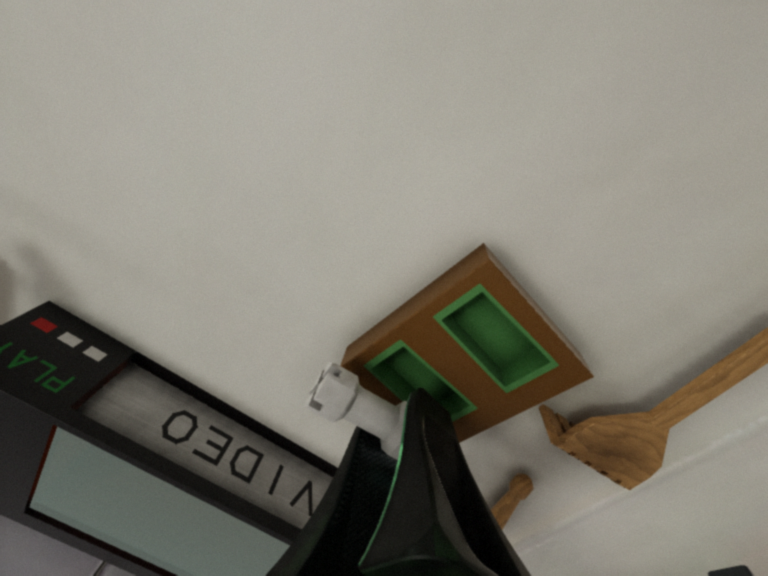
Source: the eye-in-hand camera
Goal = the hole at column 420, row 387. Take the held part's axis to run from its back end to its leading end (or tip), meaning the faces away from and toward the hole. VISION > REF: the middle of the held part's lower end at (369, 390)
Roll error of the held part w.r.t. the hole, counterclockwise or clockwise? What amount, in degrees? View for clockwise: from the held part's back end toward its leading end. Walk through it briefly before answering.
Across its leading end, its midline runs from (325, 365) to (411, 413)
Matched to the hole, that would run from (332, 358) to (404, 418)
So it's rolled about 13° counterclockwise
Final answer: counterclockwise, 13°

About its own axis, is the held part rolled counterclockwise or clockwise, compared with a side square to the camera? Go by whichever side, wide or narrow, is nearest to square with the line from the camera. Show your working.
Across its leading end, its midline runs from (325, 365) to (411, 413)
Square to the camera, that would run from (320, 379) to (419, 400)
So it's rolled about 23° clockwise
Final answer: clockwise

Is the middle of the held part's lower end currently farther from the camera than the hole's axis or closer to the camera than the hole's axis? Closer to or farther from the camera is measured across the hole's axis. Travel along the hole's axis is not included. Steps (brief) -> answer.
Leading end at (369, 390), hole at (420, 387)
Gap along the axis ≈ 12.5 mm
Pushed straight in, it lands at (374, 370)
Its miss has a component of 9.7 px closer to the camera
Scale that way ≈ 1.59 px/mm
Offset = 9.7 / 1.59 = 6.1 mm
Final answer: closer

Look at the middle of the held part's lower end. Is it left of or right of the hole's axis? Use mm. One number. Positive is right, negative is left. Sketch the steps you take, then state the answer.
Leading end at (369, 390), hole at (420, 387)
Gap along the axis ≈ 12.5 mm
Pushed straight in, it lands at (374, 370)
Its miss has a component of 47.9 px left
Scale that way ≈ 2.11 px/mm
Offset = 47.9 / 2.11 = 22.7 mm
Final answer: -22.7

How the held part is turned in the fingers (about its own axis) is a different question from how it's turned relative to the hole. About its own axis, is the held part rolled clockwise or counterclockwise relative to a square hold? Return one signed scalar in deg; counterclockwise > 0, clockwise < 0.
15

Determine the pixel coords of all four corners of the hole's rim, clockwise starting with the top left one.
(369, 369), (405, 345), (470, 405), (433, 425)

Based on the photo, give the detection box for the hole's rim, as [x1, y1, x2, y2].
[369, 345, 470, 425]

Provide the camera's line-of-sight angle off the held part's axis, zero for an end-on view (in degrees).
46°

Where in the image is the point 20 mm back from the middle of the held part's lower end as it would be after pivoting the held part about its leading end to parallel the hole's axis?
(361, 427)
